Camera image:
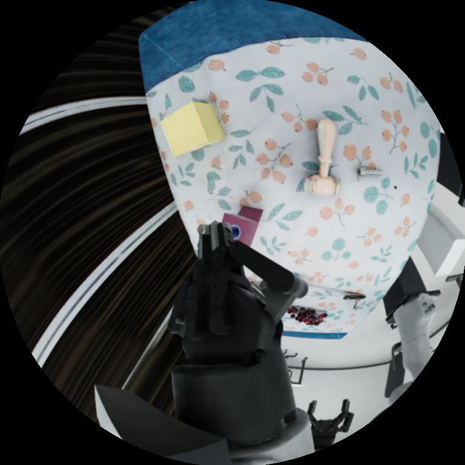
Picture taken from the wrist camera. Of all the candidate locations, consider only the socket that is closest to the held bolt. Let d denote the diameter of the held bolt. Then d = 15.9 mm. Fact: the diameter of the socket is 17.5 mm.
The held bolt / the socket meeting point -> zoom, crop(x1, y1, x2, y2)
crop(180, 180, 280, 280)
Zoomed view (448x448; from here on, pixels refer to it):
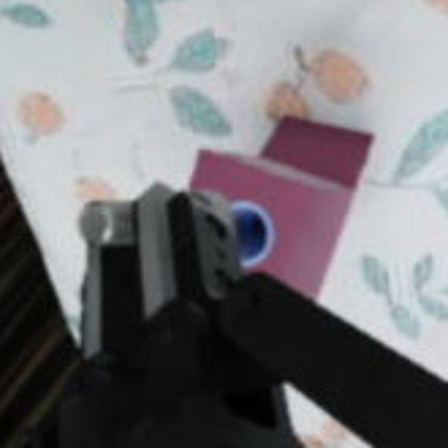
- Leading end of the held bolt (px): (210, 220)
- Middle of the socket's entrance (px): (242, 234)
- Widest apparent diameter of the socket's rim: 53 px
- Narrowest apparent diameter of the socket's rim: 49 px
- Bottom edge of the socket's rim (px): (245, 260)
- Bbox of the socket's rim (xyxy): [218, 207, 267, 260]
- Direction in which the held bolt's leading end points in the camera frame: [0.48, -0.03, 0.88]
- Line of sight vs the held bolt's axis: 30.5°
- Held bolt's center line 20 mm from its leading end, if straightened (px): (175, 222)
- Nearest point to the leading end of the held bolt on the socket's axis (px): (182, 241)
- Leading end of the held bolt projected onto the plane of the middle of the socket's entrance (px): (267, 216)
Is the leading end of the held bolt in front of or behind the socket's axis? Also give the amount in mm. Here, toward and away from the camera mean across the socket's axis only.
In front, 9.1 mm
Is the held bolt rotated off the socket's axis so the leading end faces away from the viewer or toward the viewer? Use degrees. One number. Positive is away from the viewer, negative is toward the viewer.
-5.0
